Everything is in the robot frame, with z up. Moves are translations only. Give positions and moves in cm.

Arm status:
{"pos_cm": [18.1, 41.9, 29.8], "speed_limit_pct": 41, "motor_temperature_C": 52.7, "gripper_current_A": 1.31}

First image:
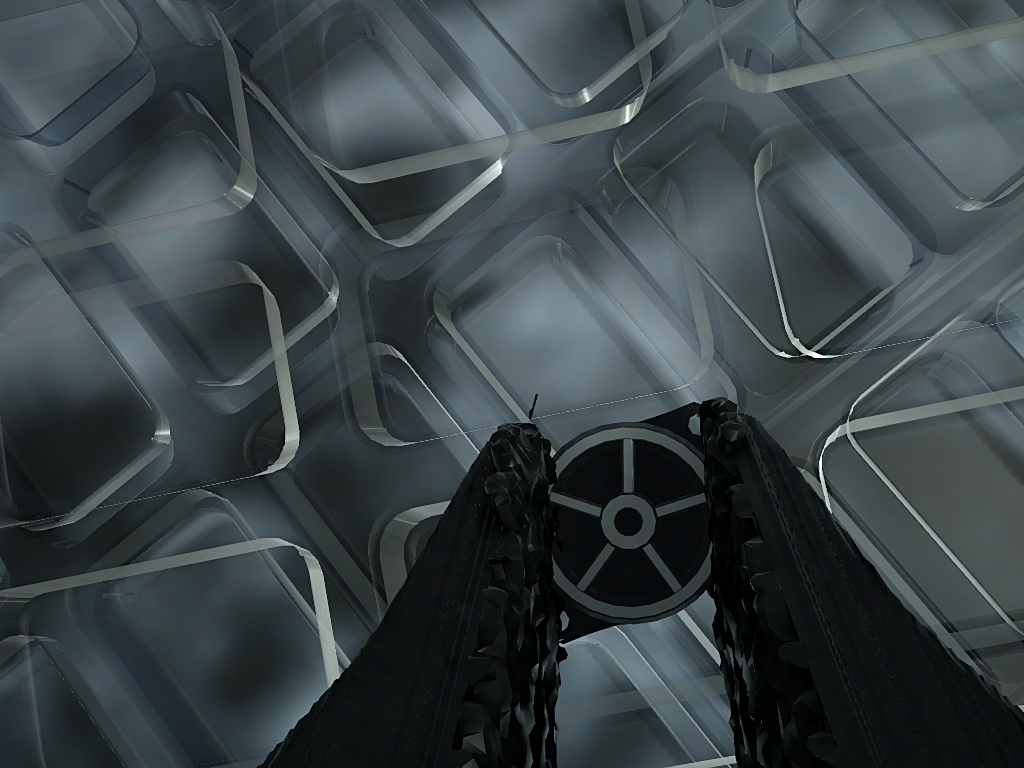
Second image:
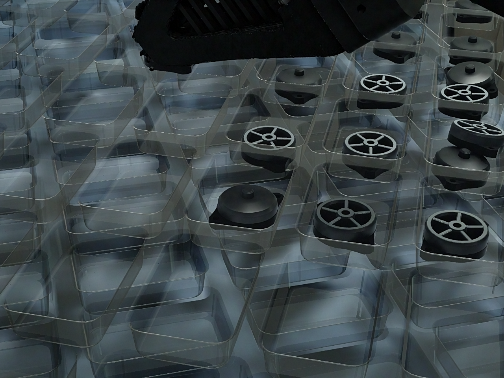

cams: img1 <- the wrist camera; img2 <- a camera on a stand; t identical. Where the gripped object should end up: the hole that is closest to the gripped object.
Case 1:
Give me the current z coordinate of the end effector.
29.8
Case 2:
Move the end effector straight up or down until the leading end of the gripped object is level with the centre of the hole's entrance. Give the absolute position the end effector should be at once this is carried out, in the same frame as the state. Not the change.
[18.1, 41.9, 28.5]
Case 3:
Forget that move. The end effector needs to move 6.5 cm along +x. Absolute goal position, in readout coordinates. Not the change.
[24.6, 41.9, 29.8]
